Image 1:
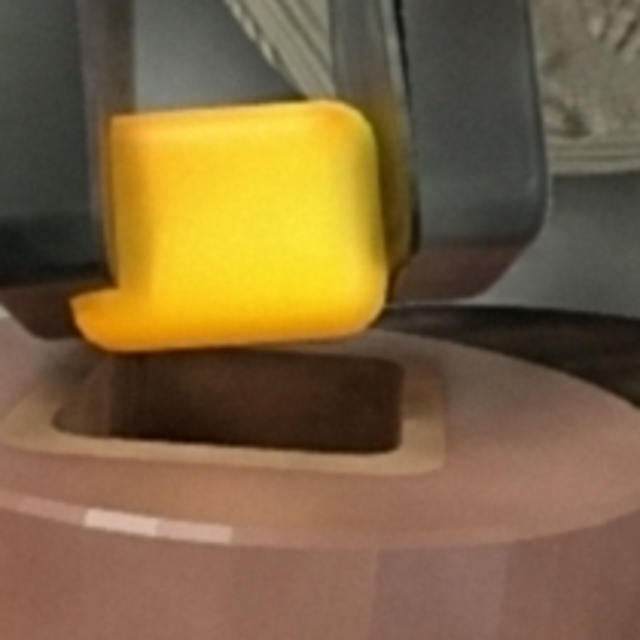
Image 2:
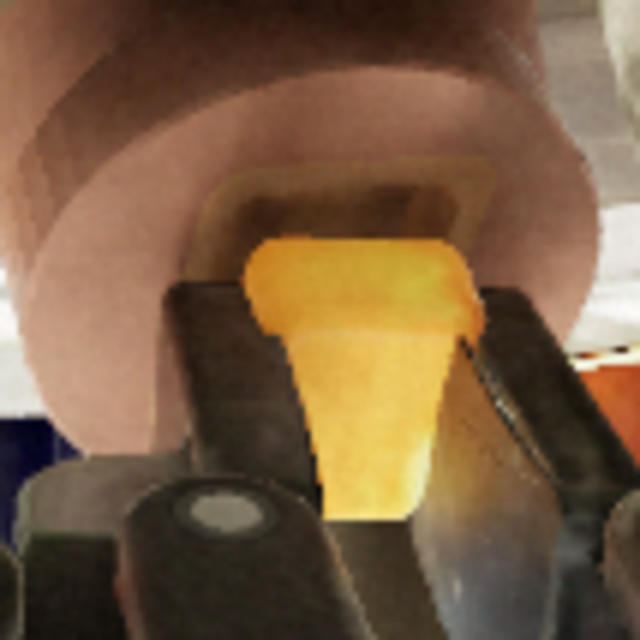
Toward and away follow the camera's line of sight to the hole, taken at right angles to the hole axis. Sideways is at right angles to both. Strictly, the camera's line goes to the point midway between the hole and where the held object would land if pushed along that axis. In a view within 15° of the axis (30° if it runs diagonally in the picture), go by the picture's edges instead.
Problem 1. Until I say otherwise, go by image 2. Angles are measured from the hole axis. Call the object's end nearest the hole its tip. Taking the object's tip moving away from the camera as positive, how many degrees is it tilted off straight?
8°
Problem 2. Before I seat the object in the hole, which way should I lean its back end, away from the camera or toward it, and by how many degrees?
Away from the camera, by 8 degrees.
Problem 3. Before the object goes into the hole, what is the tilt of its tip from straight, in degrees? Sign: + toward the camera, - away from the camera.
-8°
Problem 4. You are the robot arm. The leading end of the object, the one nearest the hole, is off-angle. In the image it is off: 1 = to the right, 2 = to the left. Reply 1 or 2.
1
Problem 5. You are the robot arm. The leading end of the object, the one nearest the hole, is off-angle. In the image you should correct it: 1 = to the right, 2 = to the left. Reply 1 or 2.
2
